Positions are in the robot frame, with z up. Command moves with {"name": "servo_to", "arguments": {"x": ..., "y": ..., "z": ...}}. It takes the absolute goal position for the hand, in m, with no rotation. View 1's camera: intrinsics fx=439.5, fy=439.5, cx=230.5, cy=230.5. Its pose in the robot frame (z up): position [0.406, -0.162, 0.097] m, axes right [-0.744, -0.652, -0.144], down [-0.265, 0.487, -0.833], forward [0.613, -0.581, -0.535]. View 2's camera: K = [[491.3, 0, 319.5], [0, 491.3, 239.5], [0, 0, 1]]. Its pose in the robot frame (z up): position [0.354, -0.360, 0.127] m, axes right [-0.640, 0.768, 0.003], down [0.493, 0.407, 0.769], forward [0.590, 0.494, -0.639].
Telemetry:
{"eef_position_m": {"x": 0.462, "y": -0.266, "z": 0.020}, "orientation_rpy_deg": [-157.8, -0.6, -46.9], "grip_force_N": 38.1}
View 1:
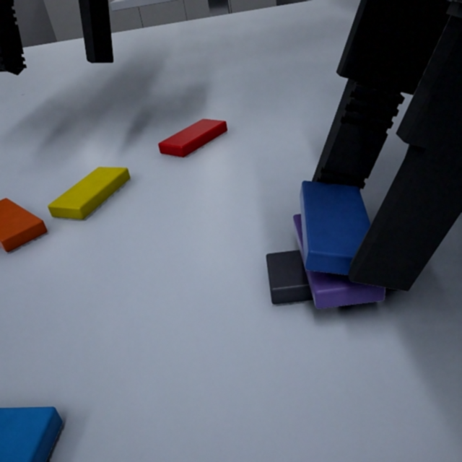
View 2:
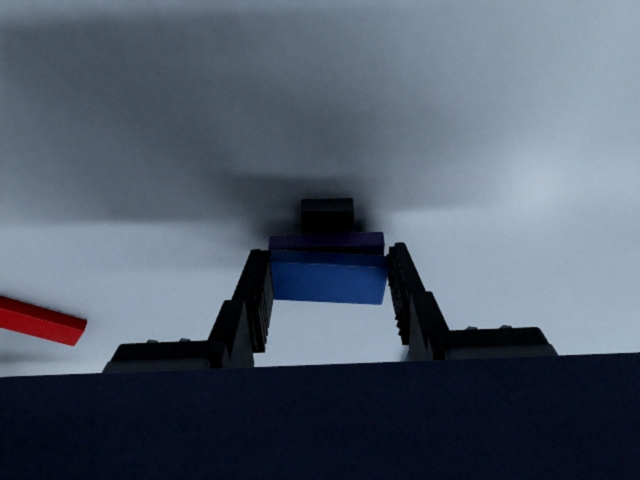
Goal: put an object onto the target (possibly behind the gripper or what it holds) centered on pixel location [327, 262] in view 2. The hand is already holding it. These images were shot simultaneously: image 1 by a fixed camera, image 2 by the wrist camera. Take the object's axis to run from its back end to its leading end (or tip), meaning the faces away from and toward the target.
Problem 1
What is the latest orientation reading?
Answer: [-157.8, -0.6, -46.9]
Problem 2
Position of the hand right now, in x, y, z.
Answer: {"x": 0.462, "y": -0.266, "z": 0.020}
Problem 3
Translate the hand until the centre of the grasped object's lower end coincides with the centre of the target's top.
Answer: {"name": "servo_to", "arguments": {"x": 0.462, "y": -0.266, "z": 0.016}}
